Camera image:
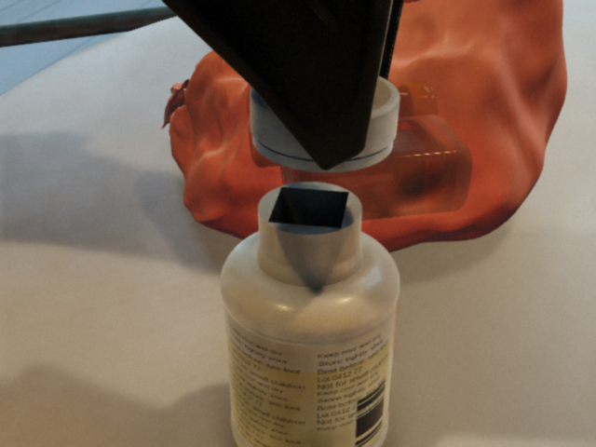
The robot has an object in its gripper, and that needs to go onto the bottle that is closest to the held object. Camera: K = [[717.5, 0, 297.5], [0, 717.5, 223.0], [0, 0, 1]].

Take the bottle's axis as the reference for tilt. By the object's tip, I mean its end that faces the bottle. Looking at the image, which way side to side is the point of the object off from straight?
Left

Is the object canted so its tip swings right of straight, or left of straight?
Left

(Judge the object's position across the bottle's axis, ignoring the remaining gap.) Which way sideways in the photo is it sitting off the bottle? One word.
right

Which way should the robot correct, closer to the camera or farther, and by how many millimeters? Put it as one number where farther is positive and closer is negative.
+5.1 mm
